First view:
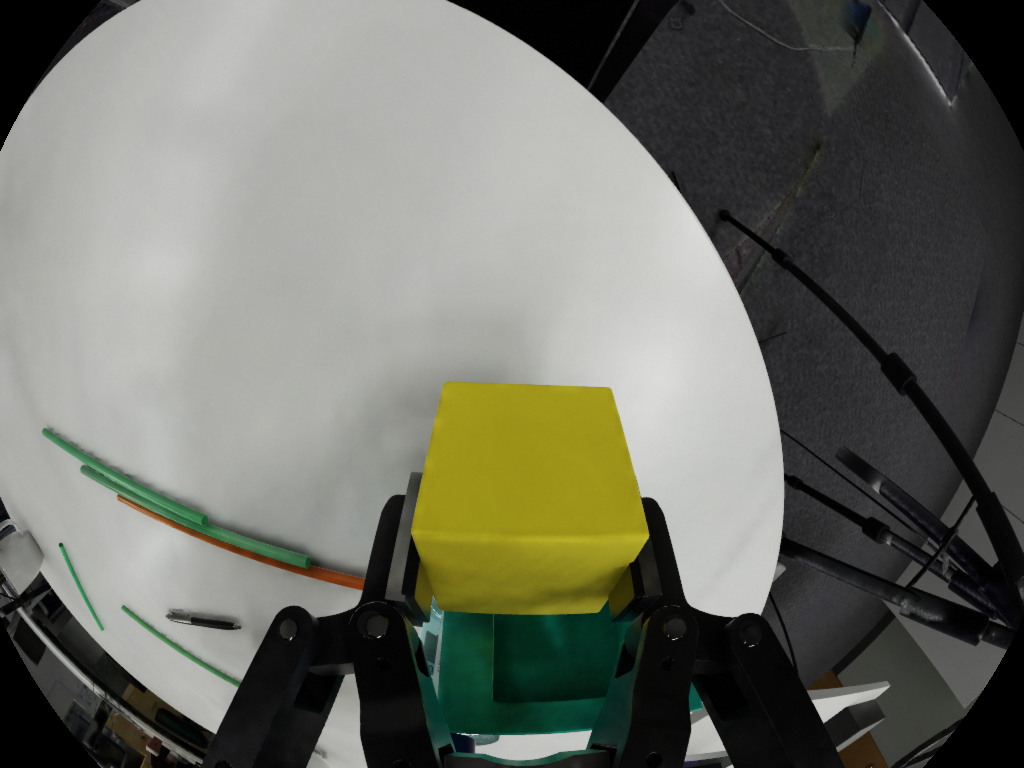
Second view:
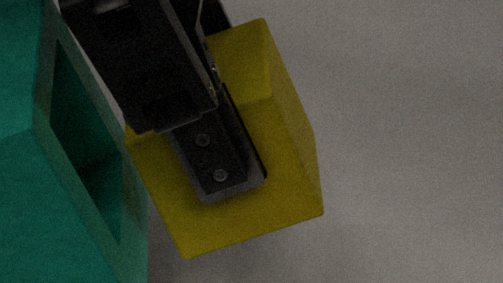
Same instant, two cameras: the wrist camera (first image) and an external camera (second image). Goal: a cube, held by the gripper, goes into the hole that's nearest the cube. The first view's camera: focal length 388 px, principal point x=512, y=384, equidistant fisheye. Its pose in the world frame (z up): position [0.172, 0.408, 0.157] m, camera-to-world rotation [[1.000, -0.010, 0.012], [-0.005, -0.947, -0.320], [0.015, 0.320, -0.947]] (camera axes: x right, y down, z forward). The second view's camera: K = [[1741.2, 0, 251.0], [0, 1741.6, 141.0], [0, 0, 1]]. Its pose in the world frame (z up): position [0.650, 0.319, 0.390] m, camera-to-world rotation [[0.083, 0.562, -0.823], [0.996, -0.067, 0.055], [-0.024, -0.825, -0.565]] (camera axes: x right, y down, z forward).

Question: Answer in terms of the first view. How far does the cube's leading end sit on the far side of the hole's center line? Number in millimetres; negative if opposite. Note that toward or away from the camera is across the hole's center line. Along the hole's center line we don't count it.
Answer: 20
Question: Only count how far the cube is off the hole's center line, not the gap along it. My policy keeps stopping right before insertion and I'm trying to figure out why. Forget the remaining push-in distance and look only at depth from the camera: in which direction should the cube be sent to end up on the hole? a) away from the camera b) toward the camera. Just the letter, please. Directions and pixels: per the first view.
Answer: b
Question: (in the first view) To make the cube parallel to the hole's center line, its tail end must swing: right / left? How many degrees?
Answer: 0 degrees
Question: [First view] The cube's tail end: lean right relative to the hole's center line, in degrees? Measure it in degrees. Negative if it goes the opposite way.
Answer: 0
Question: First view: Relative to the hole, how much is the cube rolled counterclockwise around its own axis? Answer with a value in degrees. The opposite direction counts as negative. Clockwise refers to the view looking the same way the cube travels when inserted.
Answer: -1
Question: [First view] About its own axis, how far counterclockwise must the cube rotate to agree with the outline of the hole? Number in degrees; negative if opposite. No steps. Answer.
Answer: 1
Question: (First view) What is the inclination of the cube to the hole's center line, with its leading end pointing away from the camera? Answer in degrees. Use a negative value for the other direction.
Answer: -1
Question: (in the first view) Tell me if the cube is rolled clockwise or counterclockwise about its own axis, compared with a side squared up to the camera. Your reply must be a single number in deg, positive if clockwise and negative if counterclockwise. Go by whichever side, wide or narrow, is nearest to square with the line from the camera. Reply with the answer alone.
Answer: -5
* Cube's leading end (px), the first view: x=519, y=545
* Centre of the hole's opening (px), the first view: x=569, y=627
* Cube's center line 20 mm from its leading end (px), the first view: x=523, y=514
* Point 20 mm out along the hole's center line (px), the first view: x=581, y=609
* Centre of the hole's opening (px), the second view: x=88, y=141
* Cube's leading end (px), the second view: x=154, y=162
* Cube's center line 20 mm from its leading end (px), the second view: x=210, y=142
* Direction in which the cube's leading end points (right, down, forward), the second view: [-0.93, 0.32, 0.16]
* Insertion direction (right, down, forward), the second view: [-0.93, 0.33, 0.18]
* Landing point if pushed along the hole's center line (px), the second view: x=123, y=173
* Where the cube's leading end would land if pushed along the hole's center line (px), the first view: x=518, y=559
